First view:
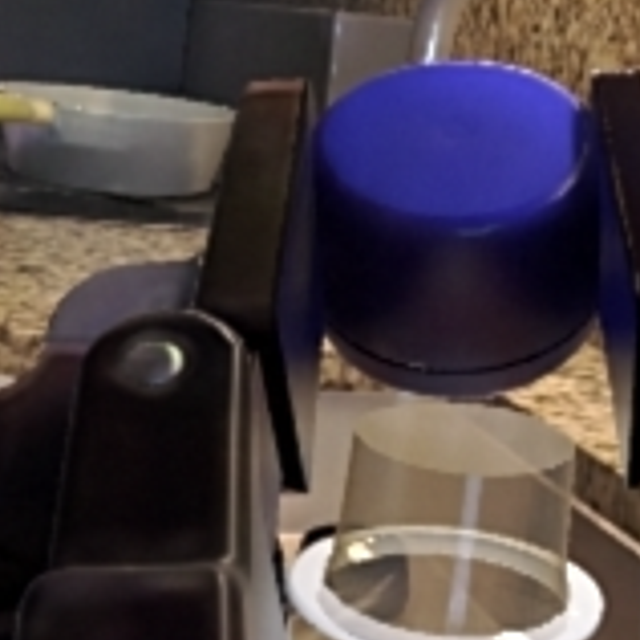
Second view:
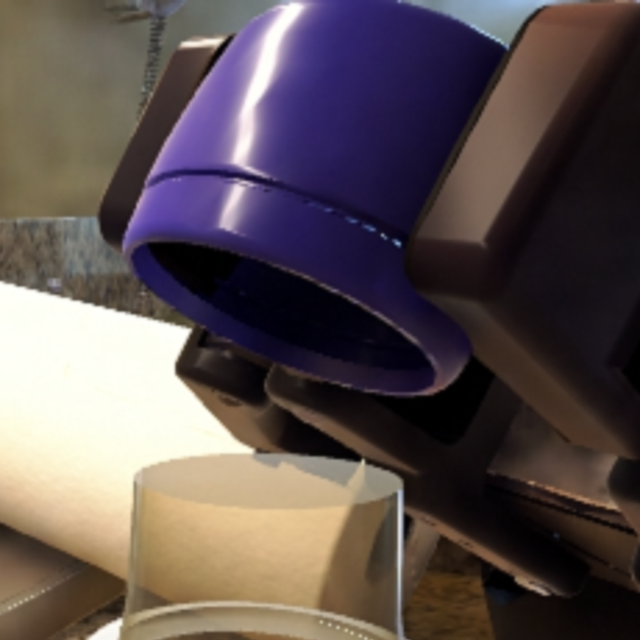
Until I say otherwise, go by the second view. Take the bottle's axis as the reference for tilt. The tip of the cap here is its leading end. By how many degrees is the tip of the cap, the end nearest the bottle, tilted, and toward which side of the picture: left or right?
24.5° to the left
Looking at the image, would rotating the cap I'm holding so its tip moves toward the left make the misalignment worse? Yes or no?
Yes
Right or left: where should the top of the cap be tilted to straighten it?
left
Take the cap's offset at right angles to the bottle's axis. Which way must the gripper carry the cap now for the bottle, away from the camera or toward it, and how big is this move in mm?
Away from the camera, 3 mm.
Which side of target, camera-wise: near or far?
Near.
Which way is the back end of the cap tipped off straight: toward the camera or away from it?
The back end is tipped away from the camera.
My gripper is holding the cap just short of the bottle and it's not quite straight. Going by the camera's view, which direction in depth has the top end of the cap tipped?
Away from the camera
